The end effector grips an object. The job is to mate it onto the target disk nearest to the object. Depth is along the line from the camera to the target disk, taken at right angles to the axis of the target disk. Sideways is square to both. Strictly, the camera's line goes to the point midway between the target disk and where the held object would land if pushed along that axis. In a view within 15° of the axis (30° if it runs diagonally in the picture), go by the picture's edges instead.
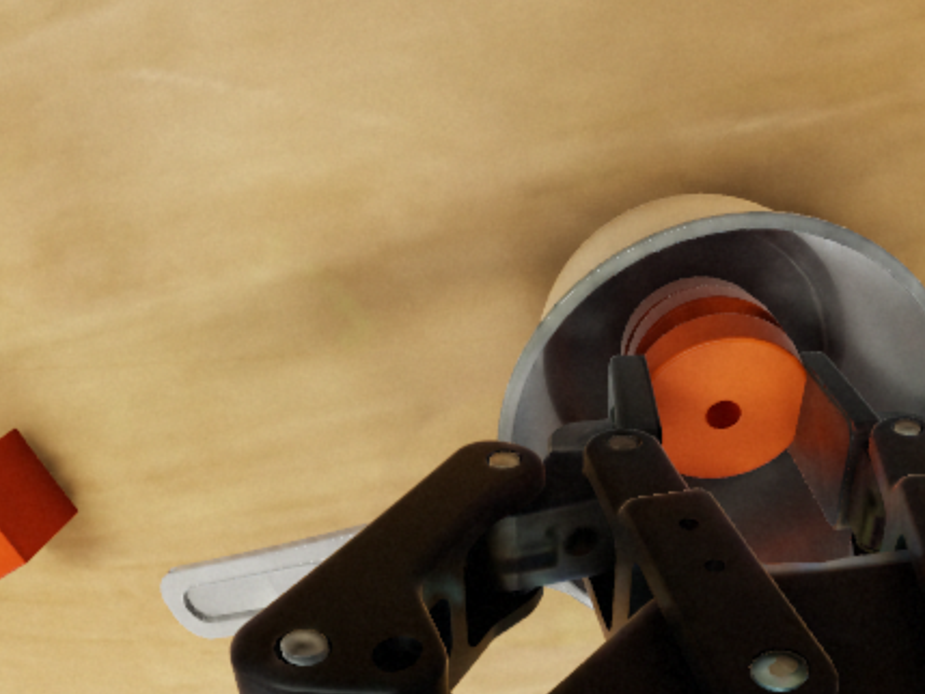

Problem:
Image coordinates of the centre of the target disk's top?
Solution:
[713, 377]
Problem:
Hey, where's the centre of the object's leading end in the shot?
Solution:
[717, 385]
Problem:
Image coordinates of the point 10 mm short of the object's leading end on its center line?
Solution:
[725, 413]
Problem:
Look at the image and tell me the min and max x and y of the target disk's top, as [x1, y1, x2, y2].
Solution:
[630, 297, 794, 451]
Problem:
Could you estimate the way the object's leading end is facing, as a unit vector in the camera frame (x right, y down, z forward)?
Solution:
[0.03, -0.36, 0.93]
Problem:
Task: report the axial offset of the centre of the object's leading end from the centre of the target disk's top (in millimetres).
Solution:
4.7
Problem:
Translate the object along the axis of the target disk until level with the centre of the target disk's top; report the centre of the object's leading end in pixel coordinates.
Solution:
[713, 376]
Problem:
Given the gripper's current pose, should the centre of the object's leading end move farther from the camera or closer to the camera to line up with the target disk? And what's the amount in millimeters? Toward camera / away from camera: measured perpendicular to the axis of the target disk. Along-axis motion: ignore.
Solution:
0.2 mm farther
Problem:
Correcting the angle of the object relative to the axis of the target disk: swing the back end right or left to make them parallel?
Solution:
right
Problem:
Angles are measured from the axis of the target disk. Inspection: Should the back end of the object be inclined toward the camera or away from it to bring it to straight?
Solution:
The back end should be inclined 12° toward the camera.
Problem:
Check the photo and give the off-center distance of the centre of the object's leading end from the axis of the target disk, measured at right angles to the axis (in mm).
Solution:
0.2
